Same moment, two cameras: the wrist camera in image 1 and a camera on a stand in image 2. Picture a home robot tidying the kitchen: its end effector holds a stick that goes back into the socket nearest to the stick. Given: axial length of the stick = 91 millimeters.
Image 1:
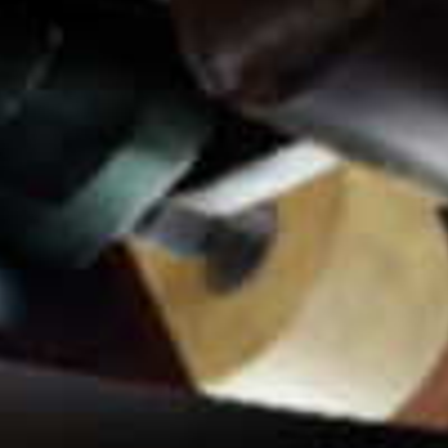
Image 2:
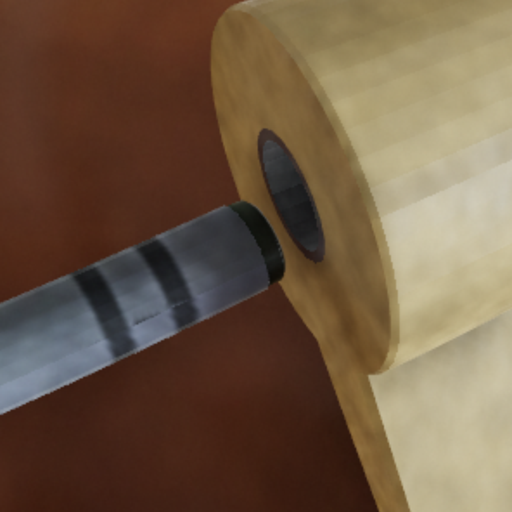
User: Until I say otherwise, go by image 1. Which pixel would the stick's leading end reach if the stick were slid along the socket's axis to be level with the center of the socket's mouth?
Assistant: (227, 245)
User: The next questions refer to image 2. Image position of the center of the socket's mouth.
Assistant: (289, 196)
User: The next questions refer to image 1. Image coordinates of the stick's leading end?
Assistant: (207, 234)
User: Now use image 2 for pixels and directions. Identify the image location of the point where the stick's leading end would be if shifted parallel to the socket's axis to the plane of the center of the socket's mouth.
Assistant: (296, 225)
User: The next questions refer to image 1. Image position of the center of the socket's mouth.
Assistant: (240, 247)
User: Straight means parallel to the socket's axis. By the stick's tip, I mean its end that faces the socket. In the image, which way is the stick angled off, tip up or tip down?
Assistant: Tip up
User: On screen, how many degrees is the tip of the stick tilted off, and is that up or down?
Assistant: 6°, up
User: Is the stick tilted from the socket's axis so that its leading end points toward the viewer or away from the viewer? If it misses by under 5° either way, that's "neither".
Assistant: neither
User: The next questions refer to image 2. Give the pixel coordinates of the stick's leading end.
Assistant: (264, 238)
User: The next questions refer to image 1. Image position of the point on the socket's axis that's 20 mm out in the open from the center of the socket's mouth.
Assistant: (99, 167)
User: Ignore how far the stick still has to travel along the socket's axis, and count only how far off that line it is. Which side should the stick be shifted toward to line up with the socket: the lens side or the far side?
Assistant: the lens side
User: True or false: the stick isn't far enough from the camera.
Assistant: False
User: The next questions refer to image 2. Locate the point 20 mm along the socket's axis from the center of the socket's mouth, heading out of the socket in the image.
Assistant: (65, 282)
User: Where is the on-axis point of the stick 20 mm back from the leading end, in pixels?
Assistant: (48, 337)
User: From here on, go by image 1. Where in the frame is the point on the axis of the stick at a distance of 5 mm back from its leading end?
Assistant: (171, 219)
